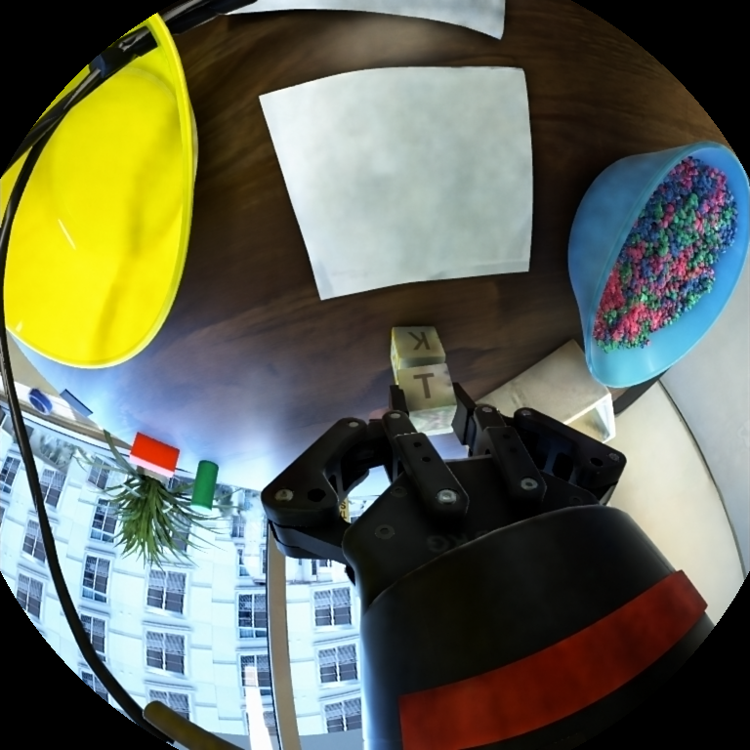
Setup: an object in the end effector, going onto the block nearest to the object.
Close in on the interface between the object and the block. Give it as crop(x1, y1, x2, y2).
crop(360, 330, 470, 440)
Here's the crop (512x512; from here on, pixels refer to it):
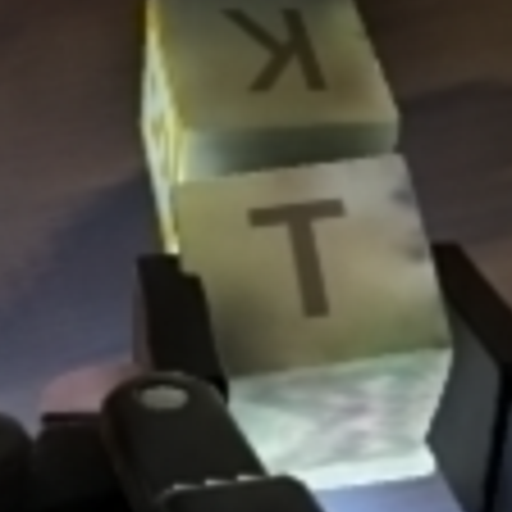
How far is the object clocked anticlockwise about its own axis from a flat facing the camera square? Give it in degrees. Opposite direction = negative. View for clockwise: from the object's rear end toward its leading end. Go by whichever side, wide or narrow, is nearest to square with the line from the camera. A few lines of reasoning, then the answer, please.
Across its leading end, its midline runs from (177, 253) to (399, 225)
Square to the camera, that would run from (179, 260) to (399, 218)
So it's rolled about 6° clockwise
=> -6
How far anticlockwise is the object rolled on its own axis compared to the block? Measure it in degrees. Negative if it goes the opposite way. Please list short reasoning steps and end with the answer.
Across its leading end, its midline runs from (177, 253) to (399, 225)
Matched to the block, that would run from (177, 242) to (397, 236)
So it's rolled about 9° anticlockwise
=> 9
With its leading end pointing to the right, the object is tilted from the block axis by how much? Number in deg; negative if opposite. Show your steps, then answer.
Leading end at (289, 239)
30 mm back along its center line: (324, 429)
If it were straight, that would be at (335, 428)
The difference has a component of 11.8 px to the left
At about 8.33 px/mm, that's 11.8 / 8.33 = 1.4 mm
Its rear end leans asin(1.4 / 30) = 3° that way, so its leading end points to the right
=> 3
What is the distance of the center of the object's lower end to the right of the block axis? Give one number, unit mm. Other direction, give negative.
-0.4
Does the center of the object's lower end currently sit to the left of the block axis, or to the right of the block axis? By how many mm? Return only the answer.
0.4 mm left
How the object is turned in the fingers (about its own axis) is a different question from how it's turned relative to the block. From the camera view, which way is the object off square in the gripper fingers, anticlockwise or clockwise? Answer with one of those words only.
anticlockwise
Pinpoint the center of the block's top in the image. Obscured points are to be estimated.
(282, 200)
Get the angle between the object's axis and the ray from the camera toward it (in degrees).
51
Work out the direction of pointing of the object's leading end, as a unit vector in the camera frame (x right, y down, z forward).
[-0.04, -0.75, 0.66]
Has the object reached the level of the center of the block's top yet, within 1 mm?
No
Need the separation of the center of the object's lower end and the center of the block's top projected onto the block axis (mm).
5.8
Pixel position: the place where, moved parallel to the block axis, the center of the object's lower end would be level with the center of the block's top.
(281, 207)
